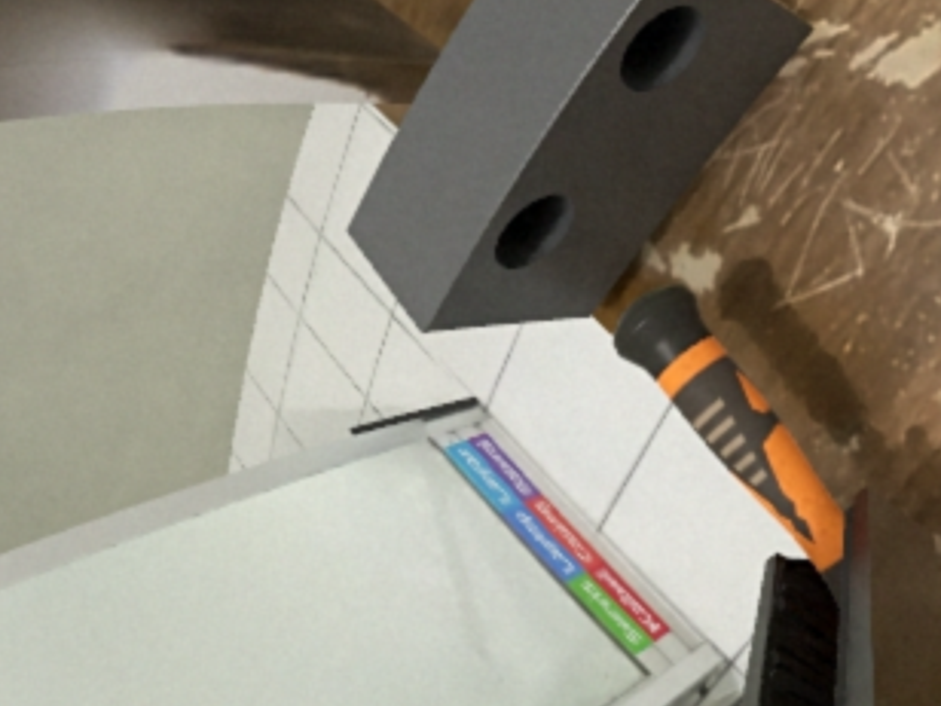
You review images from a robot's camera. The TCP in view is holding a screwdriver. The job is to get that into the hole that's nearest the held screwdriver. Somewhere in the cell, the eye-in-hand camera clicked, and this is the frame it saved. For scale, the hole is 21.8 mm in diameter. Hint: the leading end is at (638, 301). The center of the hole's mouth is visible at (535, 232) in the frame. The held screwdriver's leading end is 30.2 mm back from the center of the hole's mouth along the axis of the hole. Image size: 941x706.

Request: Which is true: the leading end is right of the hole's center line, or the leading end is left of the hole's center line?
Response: right

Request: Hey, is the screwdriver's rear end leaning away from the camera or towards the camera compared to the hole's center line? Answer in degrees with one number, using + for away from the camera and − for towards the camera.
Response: 8

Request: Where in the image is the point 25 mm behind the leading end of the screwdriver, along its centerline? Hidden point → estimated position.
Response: (711, 392)

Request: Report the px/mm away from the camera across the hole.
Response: 2.3

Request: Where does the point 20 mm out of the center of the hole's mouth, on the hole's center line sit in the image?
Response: (587, 290)

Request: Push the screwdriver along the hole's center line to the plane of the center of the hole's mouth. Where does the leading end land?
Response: (555, 211)
